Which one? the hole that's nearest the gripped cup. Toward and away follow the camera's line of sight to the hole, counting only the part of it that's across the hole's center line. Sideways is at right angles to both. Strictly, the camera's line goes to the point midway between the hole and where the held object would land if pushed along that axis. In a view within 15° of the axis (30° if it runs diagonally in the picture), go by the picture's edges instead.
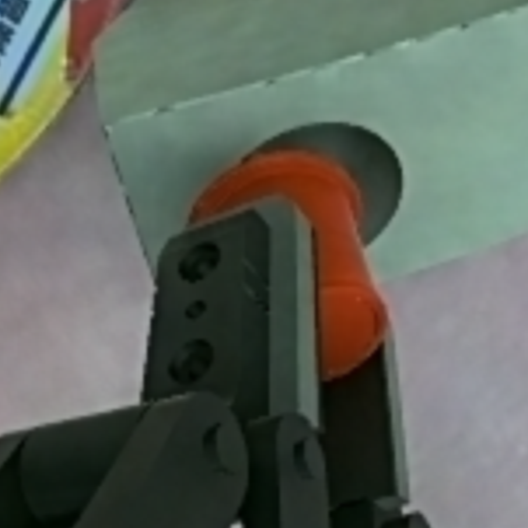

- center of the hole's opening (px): (312, 203)
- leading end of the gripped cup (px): (273, 222)
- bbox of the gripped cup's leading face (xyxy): [185, 149, 357, 287]
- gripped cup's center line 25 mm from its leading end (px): (314, 322)
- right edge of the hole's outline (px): (401, 166)
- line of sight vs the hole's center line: 42 degrees
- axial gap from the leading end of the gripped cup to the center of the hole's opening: 3.4 mm
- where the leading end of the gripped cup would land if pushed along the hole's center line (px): (268, 210)
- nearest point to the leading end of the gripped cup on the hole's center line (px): (317, 214)

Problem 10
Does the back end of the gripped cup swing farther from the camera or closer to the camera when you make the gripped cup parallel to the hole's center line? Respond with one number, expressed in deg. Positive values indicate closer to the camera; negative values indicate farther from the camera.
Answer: 0

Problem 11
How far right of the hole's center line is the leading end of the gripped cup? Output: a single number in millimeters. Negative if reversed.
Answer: -7.6

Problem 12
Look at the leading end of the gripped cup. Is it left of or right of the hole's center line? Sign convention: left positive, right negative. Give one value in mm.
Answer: 7.6
